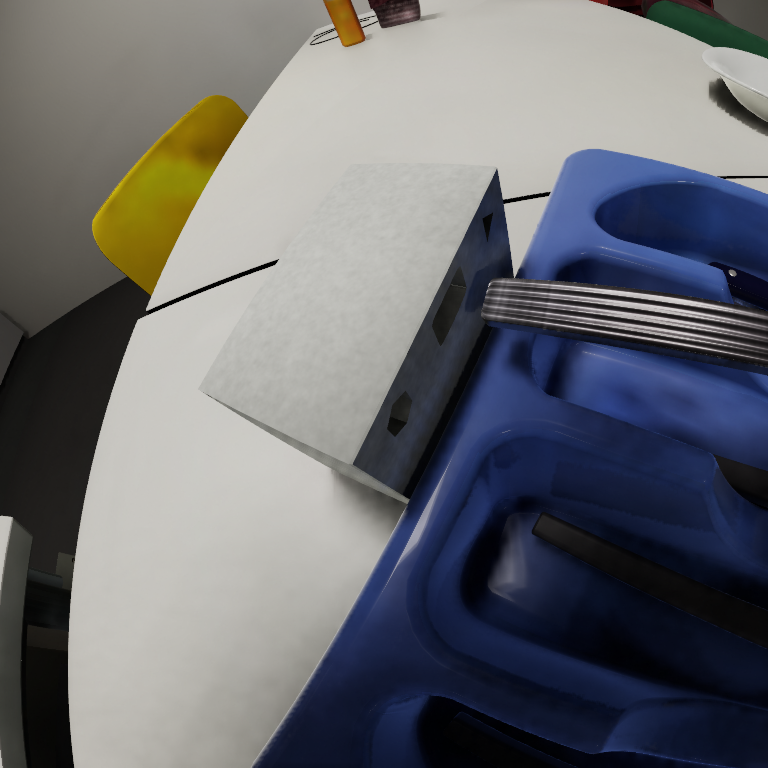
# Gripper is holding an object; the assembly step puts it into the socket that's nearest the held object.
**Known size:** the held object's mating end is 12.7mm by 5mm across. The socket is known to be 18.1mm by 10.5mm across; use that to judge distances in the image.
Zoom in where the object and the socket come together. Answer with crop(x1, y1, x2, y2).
crop(350, 140, 690, 480)
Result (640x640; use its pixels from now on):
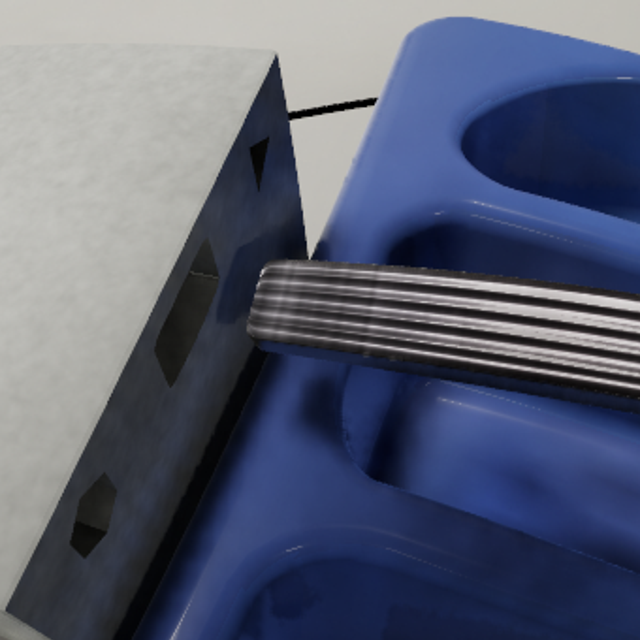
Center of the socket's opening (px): (189, 312)
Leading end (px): (259, 303)
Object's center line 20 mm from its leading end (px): (408, 319)
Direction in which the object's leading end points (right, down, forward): [-0.77, -0.18, 0.61]
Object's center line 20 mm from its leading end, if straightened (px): (409, 338)
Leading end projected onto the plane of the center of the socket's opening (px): (211, 293)

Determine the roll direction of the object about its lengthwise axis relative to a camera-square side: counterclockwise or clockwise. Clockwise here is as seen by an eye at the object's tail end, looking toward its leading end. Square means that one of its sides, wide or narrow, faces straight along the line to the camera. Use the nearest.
Clockwise

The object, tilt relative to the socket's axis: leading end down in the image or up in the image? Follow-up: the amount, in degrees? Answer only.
6.0 degrees down

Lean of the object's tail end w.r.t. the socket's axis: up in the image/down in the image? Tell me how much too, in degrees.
6.0 degrees up

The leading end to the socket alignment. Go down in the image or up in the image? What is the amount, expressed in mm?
3.0 mm down

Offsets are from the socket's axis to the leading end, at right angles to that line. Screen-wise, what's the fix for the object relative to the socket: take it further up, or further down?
Take it further down on the screen.

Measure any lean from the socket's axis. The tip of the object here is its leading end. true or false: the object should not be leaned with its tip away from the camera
true

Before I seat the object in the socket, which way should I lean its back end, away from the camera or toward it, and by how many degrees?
Away from the camera, by 8.5 degrees.

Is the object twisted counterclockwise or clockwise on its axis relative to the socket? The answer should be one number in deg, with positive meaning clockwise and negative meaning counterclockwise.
-10.4

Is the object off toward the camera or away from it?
away

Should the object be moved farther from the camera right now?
No
